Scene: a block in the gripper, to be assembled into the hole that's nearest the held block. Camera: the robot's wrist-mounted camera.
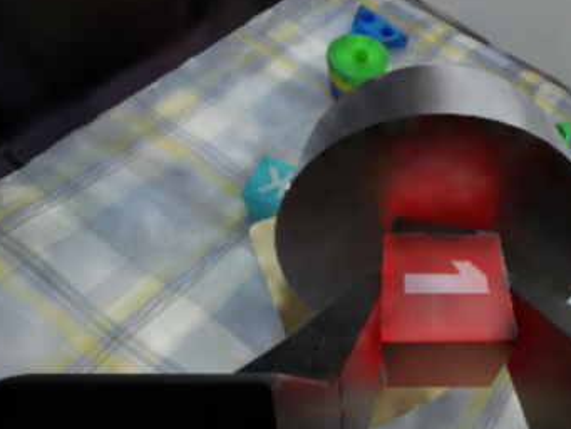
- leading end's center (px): (437, 266)
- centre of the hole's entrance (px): (434, 264)
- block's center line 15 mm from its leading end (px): (440, 314)
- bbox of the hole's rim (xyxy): [376, 215, 501, 304]
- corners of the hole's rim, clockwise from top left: (394, 215), (501, 233), (467, 304), (376, 290)
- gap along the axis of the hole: 4 mm
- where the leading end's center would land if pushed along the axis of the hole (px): (436, 257)
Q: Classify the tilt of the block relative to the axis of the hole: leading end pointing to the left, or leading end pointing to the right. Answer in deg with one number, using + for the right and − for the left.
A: 0
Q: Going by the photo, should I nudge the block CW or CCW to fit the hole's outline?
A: Nudge it 11° CW.
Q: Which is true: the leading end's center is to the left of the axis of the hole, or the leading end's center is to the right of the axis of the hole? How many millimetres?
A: right, 1 mm
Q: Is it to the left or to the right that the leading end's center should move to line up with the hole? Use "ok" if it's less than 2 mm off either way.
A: ok
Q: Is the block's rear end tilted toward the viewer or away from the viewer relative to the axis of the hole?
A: away
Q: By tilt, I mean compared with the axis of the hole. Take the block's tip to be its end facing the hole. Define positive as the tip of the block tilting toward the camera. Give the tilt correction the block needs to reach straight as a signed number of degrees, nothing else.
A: -11
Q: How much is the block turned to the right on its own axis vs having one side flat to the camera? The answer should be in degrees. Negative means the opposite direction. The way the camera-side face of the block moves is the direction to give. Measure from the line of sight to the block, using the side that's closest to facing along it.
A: 7
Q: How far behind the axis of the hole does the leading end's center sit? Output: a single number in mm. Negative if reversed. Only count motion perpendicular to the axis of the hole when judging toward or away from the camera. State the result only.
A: -3
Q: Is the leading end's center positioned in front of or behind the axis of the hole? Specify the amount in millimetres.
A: in front, 3 mm
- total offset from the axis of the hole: 3 mm
